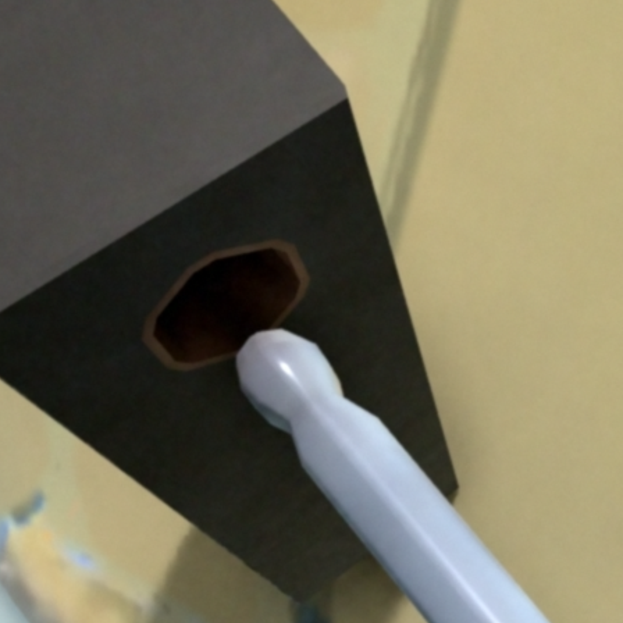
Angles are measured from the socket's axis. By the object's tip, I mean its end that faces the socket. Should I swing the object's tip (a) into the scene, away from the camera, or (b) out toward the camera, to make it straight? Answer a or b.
b

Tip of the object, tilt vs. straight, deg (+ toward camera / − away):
-11°

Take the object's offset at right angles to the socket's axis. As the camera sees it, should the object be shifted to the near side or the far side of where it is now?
the near side
